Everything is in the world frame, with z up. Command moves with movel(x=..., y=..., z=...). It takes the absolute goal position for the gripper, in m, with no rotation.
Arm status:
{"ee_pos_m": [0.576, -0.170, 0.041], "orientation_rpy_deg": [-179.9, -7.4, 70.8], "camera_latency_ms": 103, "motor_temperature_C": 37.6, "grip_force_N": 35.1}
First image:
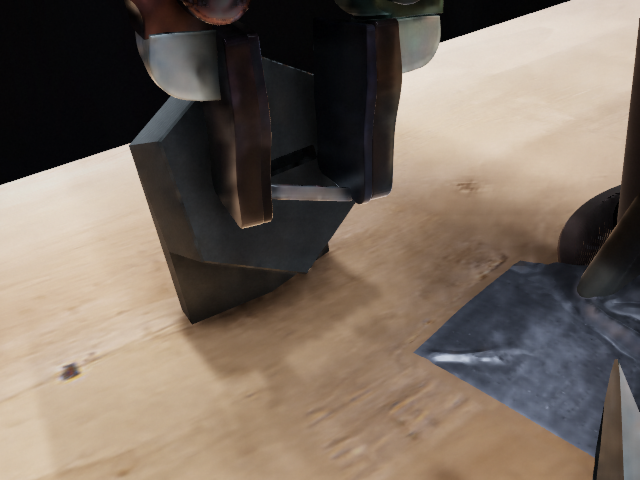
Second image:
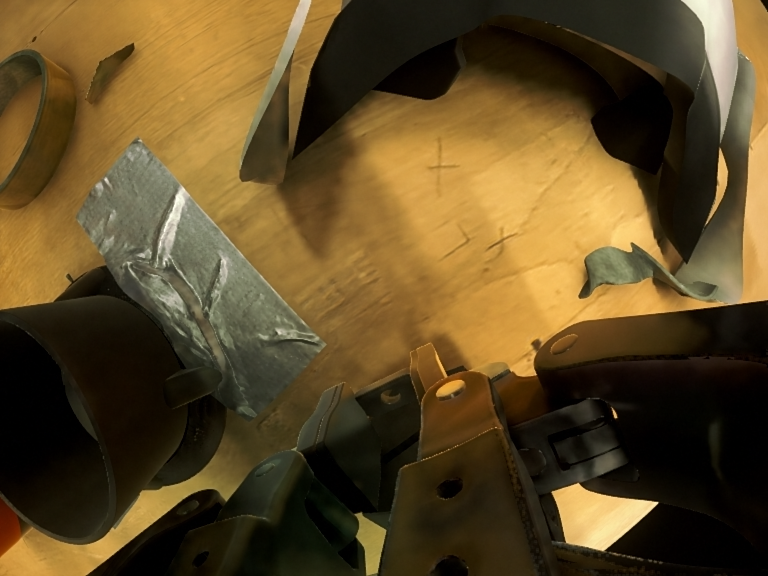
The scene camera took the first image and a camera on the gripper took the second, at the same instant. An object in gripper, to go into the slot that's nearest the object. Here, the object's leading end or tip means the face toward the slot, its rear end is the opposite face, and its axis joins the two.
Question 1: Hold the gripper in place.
movel(x=0.576, y=-0.170, z=0.041)
